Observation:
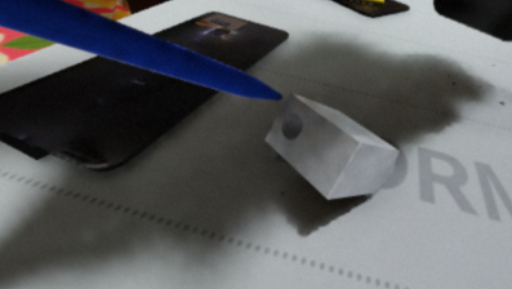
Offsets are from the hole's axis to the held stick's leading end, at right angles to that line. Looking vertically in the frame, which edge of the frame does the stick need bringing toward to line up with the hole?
The bottom edge

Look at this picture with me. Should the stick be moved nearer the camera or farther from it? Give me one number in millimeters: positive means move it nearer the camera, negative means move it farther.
+2.5 mm

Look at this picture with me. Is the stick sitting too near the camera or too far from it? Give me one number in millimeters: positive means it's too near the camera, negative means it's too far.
-2.5 mm
